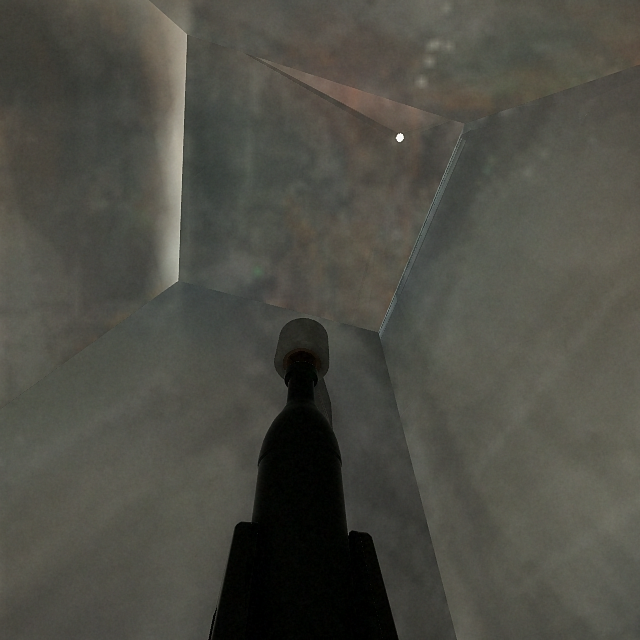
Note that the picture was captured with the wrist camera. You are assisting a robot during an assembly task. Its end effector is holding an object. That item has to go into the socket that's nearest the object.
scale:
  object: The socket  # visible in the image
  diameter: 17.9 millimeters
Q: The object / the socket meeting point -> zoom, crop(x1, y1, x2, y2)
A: crop(220, 320, 410, 510)
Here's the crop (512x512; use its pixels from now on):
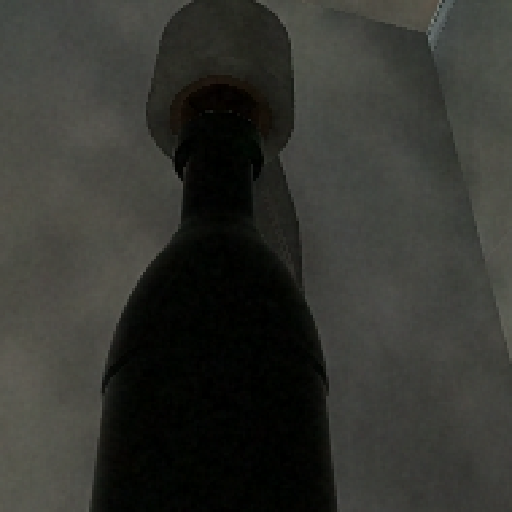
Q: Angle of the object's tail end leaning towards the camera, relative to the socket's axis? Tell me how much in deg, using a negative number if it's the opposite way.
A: -6
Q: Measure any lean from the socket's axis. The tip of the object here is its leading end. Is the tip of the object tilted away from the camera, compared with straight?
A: No
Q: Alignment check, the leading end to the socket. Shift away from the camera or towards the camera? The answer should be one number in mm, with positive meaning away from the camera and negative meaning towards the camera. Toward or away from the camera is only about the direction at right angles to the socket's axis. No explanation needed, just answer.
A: 6.5
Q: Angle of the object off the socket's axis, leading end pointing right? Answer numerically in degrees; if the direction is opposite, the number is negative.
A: -3
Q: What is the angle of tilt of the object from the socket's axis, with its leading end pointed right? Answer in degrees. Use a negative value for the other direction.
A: -3
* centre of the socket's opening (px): (220, 118)
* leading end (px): (219, 140)
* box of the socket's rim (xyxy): [178, 84, 262, 151]
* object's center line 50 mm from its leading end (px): (215, 394)
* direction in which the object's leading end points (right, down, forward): [-0.04, -0.57, 0.82]
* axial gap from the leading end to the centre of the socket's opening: 15.5 mm
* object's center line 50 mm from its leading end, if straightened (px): (201, 370)
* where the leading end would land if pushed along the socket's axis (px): (222, 93)
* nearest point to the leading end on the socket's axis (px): (217, 166)
